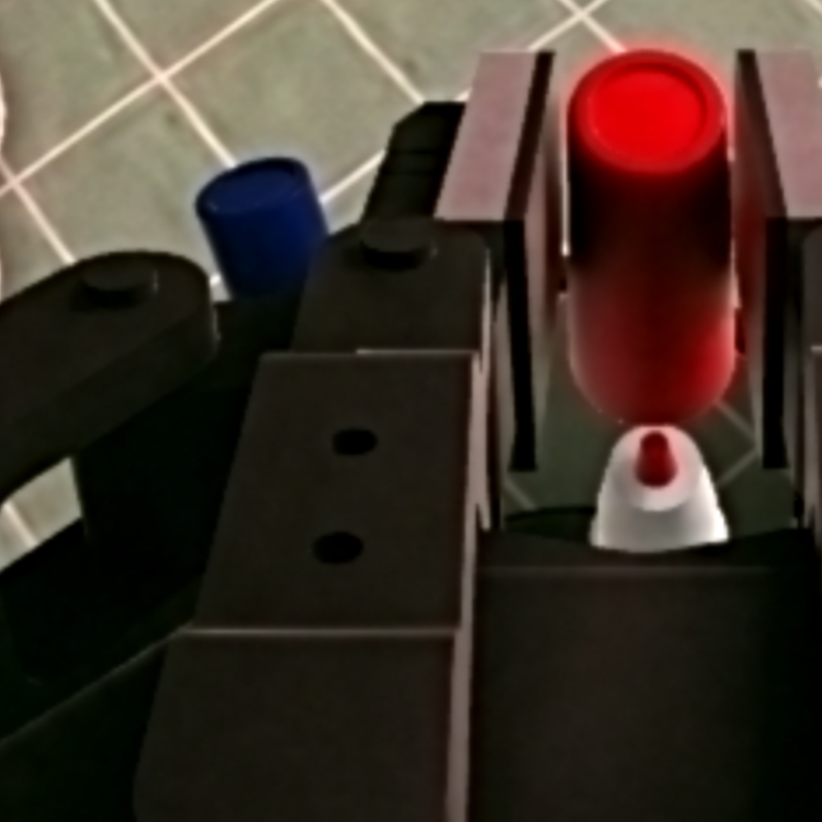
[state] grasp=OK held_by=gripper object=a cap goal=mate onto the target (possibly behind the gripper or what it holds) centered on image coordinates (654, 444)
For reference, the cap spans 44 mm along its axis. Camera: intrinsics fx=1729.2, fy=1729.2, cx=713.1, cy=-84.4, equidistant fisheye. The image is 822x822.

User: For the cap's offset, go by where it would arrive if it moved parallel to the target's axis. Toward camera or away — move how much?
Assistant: 8.2 mm toward the camera.

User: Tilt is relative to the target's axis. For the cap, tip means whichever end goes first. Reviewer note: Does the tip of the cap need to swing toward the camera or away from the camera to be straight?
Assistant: The tip needs to swing 3° away from the camera.
